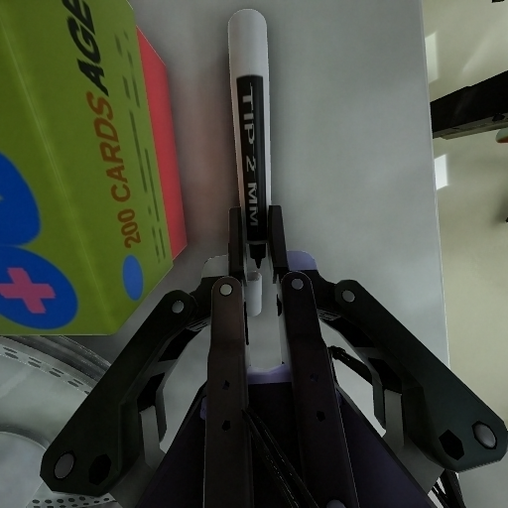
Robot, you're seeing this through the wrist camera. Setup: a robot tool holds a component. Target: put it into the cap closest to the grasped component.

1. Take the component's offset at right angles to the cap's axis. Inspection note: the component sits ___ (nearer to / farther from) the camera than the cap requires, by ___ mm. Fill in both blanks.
Nearer to, 2 mm

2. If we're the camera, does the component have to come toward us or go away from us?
away from us

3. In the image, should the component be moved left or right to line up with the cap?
Left
